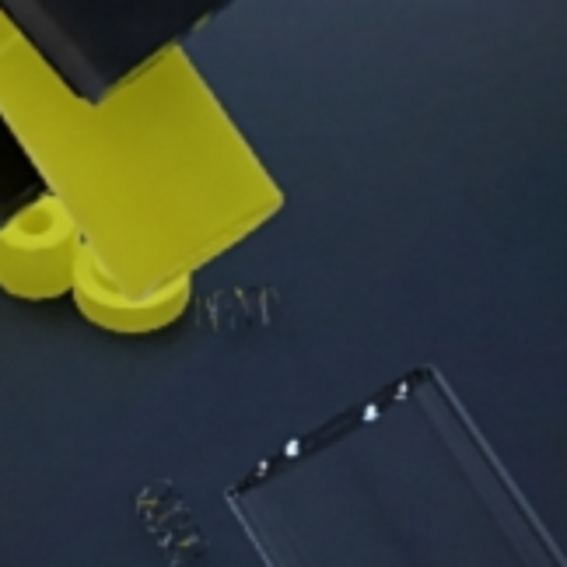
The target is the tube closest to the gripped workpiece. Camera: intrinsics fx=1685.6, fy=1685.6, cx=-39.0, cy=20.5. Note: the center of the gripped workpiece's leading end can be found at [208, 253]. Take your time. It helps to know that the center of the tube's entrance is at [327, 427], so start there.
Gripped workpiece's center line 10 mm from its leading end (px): [142, 157]
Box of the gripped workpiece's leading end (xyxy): [129, 201, 285, 305]
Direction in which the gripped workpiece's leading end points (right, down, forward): [0.54, 0.80, -0.26]
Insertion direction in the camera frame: [0.51, 0.82, -0.26]
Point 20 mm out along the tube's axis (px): [183, 206]
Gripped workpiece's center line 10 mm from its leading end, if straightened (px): [144, 156]
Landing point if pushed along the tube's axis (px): [318, 424]
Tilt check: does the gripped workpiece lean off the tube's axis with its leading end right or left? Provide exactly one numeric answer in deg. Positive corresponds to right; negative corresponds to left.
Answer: 1
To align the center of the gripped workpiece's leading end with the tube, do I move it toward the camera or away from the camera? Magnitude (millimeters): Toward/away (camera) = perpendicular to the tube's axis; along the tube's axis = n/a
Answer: Unclear from this view: somewhere between 31.0 mm toward and 7.0 mm toward. A closer look or another angle would help.
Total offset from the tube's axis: 11.4 mm
